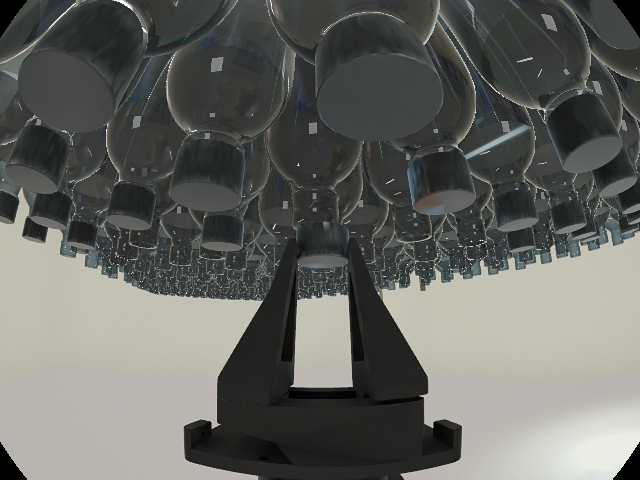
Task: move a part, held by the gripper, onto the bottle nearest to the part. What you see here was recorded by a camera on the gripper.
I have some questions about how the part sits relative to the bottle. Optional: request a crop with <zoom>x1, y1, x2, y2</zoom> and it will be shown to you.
<zoom>280, 170, 380, 270</zoom>
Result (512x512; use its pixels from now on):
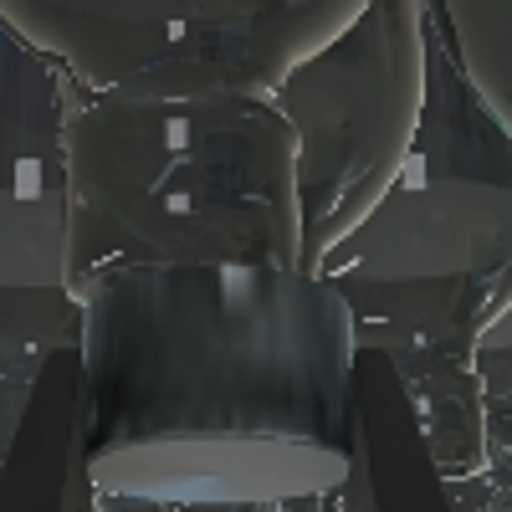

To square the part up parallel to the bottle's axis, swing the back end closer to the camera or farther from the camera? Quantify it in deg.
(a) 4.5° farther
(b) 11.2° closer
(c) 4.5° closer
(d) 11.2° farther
a

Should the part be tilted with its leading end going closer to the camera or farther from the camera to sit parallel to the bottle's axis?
Closer

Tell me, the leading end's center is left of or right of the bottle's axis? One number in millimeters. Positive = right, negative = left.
4

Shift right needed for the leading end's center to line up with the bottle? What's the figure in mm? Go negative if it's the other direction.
-4

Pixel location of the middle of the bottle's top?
(181, 292)

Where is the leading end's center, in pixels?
(217, 317)

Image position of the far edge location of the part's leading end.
(217, 360)

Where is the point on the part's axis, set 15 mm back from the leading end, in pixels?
(218, 455)

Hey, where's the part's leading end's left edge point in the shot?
(85, 317)

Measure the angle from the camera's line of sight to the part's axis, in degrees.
69.0°

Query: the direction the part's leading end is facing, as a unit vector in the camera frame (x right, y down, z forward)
[0.00, -0.94, 0.33]

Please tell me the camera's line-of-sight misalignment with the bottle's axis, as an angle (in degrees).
72.4°

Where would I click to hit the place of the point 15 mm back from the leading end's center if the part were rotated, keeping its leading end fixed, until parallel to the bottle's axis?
(221, 457)

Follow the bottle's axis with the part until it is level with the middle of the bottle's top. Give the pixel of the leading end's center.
(217, 295)

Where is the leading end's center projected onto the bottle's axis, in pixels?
(182, 313)
